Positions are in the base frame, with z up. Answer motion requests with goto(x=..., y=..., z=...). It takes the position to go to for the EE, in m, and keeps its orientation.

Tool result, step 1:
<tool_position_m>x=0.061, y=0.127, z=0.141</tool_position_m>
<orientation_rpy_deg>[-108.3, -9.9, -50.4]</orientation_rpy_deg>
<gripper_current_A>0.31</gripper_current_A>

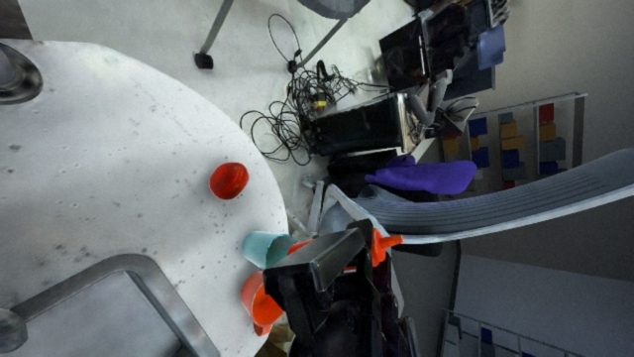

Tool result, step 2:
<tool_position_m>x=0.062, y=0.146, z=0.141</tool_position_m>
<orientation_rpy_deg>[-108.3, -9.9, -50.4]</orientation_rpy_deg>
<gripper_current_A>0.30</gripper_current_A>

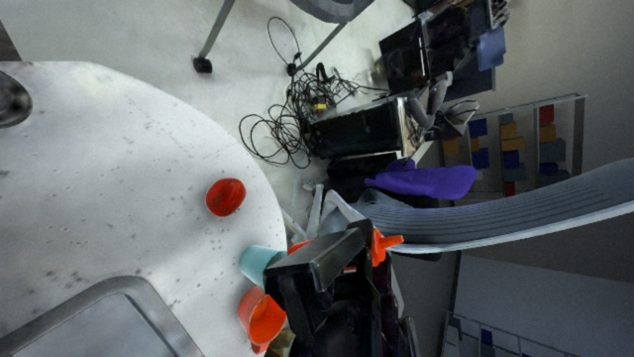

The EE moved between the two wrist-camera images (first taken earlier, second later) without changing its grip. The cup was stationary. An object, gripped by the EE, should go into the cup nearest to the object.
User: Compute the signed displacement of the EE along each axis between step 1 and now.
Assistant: x=0.001, y=0.019, z=0.000

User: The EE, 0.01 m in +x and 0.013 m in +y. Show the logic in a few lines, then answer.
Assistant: Now at x=0.062, y=0.146, z=0.141
Move by x=0.010, y=0.013, z=0.000
x: 0.062 + 0.010 = 0.072
y: 0.146 + 0.013 = 0.159
z: 0.141 + 0.000 = 0.141
So: goto(x=0.072, y=0.159, z=0.141)

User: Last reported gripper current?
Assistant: 0.30 A
